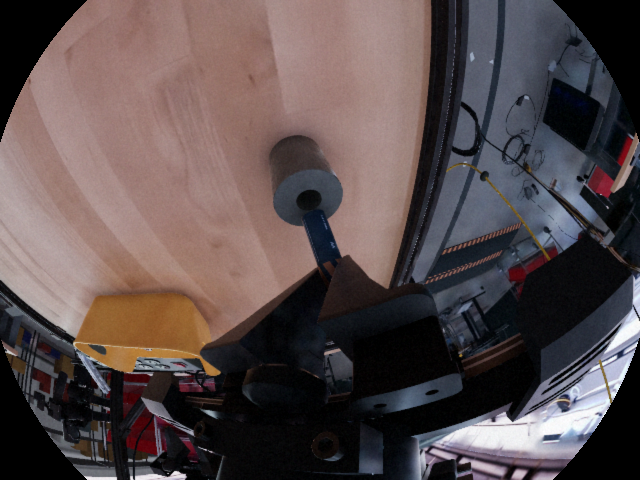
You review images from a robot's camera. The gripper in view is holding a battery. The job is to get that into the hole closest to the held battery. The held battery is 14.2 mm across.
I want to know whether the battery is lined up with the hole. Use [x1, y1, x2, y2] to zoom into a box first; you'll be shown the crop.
[230, 160, 370, 300]
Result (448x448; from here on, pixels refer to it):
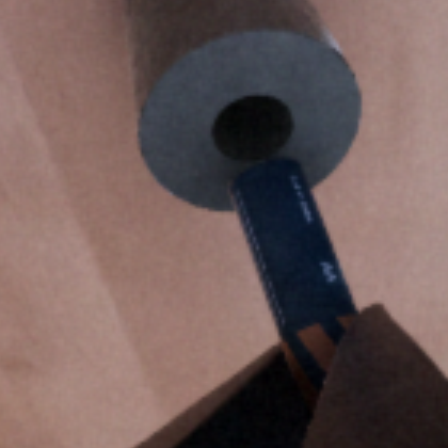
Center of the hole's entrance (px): [253, 129]
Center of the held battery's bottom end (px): [264, 176]
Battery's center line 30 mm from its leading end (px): [320, 328]
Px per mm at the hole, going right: 5.6
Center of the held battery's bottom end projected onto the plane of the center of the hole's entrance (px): [260, 161]

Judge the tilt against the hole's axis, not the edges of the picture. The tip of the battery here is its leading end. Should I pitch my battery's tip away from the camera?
Yes.

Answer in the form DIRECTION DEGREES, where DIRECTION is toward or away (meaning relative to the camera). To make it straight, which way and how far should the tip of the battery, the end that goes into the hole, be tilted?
away 25

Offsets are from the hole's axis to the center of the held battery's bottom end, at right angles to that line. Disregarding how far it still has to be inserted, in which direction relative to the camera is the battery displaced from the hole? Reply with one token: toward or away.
away
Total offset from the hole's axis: 0.8 cm
